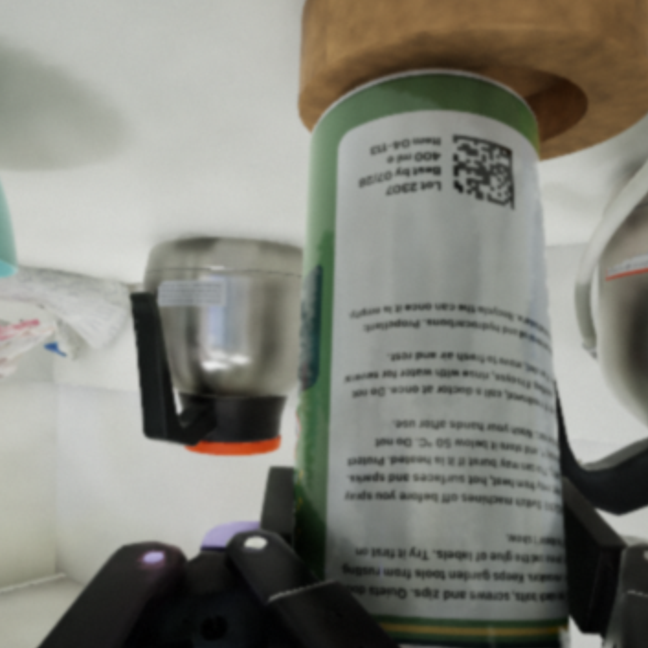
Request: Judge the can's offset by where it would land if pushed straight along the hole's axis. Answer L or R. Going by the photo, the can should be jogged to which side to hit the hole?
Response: R
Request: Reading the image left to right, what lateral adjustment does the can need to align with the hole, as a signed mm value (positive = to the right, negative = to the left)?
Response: +13 mm
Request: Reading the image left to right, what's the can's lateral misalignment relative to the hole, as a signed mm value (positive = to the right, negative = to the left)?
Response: -13 mm
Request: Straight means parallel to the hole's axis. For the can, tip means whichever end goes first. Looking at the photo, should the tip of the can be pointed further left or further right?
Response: It should be pointed further right.
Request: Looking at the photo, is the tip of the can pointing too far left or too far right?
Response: It's pointing too far left.
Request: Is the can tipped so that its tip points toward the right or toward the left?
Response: Its tip points toward the left.
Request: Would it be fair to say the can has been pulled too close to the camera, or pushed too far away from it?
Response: pulled
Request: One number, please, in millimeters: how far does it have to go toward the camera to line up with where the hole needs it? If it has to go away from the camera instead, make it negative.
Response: -7 mm
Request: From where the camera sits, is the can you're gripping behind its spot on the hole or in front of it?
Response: In front
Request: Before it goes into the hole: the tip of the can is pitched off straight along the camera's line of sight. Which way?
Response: Away from the lens
